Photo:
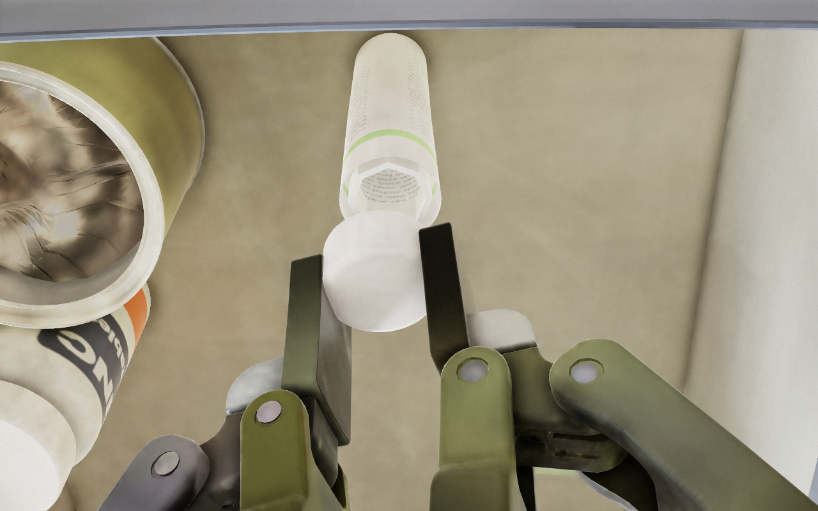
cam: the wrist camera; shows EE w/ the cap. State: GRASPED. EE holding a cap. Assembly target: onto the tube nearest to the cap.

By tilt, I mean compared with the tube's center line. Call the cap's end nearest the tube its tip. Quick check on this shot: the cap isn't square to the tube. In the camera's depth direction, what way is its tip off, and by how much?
Toward the camera, 5°
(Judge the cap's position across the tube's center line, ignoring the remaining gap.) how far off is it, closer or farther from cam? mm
farther, 6 mm
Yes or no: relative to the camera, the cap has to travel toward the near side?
Yes
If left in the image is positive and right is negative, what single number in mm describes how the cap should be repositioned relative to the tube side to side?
-2 mm
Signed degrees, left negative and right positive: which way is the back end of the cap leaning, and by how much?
+2°
